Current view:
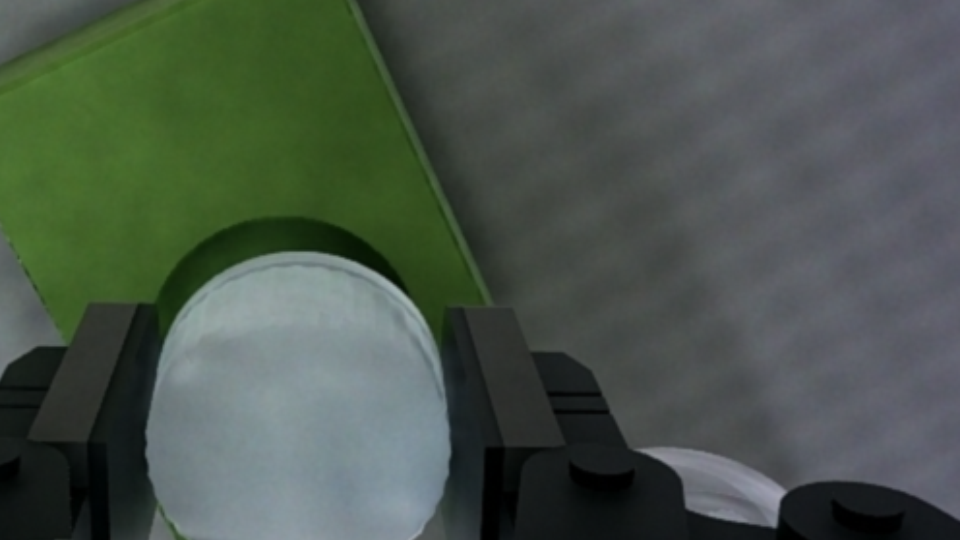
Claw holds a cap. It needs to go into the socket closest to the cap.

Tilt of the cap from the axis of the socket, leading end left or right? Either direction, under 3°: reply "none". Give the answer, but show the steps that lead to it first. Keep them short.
Leading end at (299, 387)
10 mm back along its center line: (297, 429)
If it were straight, that would be at (299, 428)
The difference has a component of 2.4 px left
At about 9.97 px/mm, that's 2.4 / 9.97 = 0.2 mm
Its rear end leans asin(0.2 / 10) = 1° that way, so its leading end points right
So: none
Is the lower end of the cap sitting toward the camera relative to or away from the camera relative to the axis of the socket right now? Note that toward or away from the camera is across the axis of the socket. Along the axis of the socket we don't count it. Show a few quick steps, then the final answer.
Leading end at (299, 387), socket at (283, 347)
Gap along the axis ≈ 36.2 mm
Pushed straight in, it lands at (300, 272)
Its miss has a component of 75.3 px toward the camera
Scale that way ≈ 7.16 px/mm
Offset = 75.3 / 7.16 = 10.5 mm
So: Toward
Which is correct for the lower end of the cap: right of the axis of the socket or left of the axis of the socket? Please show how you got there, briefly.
Leading end at (299, 387), socket at (283, 347)
Gap along the axis ≈ 36.2 mm
Pushed straight in, it lands at (300, 272)
Its miss has a component of 15.4 px right
Scale that way ≈ 7.68 px/mm
Offset = 15.4 / 7.68 = 2.0 mm
So: Right
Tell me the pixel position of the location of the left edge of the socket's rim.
(145, 344)
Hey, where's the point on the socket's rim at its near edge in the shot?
(285, 216)
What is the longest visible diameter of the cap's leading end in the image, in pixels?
285 px
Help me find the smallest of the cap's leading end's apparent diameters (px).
262 px
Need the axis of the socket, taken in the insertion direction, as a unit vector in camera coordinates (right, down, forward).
[0.00, -0.34, 0.94]
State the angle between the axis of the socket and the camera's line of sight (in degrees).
23°
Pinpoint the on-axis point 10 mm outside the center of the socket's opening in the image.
(282, 378)
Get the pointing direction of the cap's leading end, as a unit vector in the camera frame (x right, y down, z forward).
[0.03, -0.35, 0.94]
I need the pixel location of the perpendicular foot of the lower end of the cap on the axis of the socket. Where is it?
(279, 475)
